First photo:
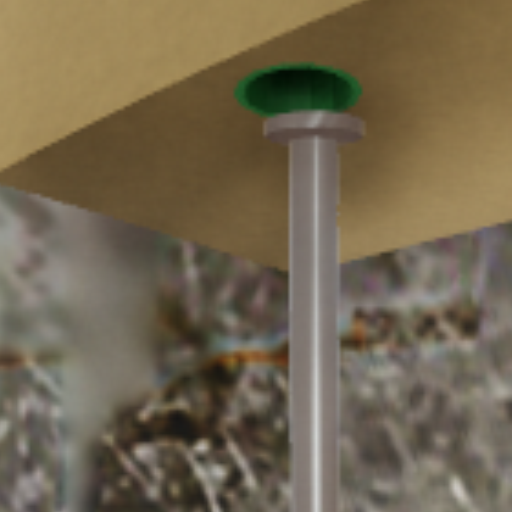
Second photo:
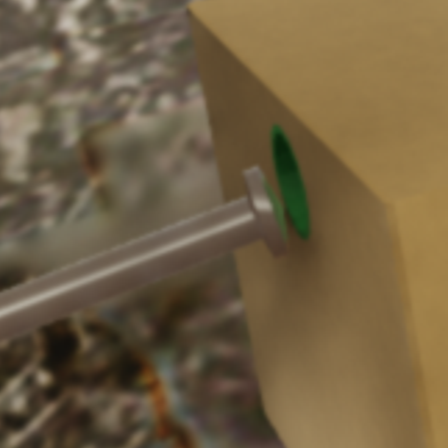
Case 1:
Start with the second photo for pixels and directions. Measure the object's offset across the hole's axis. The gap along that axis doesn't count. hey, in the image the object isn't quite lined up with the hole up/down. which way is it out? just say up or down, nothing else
down
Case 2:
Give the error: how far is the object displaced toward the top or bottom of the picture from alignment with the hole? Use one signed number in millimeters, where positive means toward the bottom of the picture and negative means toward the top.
+2 mm
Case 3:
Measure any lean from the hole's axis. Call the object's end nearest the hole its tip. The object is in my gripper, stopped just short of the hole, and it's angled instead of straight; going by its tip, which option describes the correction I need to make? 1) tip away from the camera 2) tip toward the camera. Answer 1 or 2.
1
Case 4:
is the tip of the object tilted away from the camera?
no
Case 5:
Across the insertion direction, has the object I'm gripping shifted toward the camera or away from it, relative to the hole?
It has shifted away from the camera.
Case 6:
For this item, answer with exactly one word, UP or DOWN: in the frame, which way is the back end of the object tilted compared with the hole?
DOWN
